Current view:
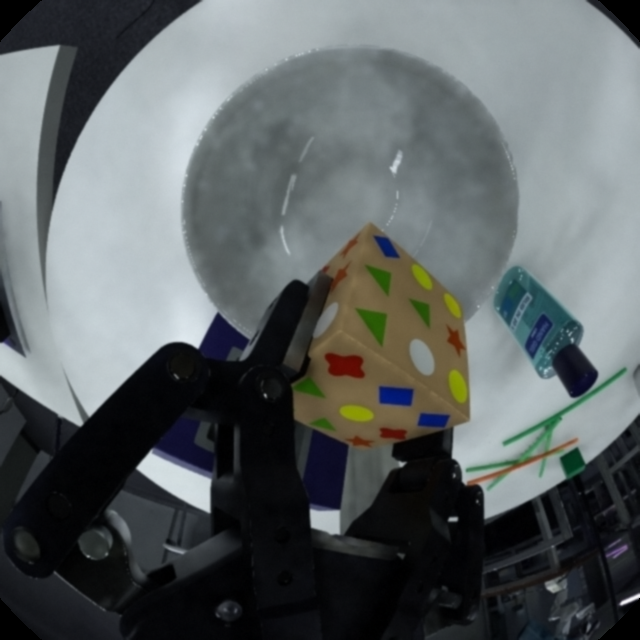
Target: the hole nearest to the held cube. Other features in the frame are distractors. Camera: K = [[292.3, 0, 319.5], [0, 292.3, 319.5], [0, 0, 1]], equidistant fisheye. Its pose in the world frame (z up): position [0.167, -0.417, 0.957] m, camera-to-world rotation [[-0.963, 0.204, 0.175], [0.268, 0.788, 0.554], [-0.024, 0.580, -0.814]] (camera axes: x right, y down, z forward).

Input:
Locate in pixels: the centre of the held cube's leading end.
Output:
x=326, y=372

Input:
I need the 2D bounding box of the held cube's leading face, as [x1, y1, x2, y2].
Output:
[249, 298, 378, 451]

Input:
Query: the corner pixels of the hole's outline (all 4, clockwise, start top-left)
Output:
x=236, y=355, x=312, y=392, x=296, y=472, x=205, y=438

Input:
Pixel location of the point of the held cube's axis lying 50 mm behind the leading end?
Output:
x=411, y=317

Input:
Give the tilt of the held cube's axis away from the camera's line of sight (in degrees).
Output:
41°

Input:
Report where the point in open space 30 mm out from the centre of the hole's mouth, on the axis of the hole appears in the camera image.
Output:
x=287, y=398

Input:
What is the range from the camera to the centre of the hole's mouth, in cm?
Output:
18.2 cm

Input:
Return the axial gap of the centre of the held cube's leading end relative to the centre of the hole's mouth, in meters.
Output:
0.0662 m

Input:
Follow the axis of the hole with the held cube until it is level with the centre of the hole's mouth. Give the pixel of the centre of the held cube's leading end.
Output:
x=265, y=414

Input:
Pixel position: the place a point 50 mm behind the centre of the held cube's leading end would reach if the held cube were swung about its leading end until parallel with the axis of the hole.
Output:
x=410, y=310

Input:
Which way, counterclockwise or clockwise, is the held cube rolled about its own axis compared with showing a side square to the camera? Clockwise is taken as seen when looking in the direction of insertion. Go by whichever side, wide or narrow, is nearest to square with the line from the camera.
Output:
Counterclockwise

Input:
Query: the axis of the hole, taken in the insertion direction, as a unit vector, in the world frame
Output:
[0.74, 0.63, -0.22]

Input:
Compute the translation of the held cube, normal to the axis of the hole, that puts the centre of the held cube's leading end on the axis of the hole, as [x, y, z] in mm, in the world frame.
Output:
[0.4, -0.4, 0.0]

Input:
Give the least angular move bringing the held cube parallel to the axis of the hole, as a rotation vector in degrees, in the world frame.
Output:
[2, -2, 0]

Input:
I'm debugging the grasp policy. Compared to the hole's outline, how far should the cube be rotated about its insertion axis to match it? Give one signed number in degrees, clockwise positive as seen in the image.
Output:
-4°

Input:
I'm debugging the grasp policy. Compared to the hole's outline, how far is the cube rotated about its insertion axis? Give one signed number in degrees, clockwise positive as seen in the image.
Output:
4°

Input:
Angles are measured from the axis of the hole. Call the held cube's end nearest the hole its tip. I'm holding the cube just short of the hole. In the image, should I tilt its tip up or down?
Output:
Down

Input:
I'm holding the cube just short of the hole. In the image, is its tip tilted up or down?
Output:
Up

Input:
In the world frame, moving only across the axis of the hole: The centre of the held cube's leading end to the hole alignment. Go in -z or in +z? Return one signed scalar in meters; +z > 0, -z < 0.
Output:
0.0000

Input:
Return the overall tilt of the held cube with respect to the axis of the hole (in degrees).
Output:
3°
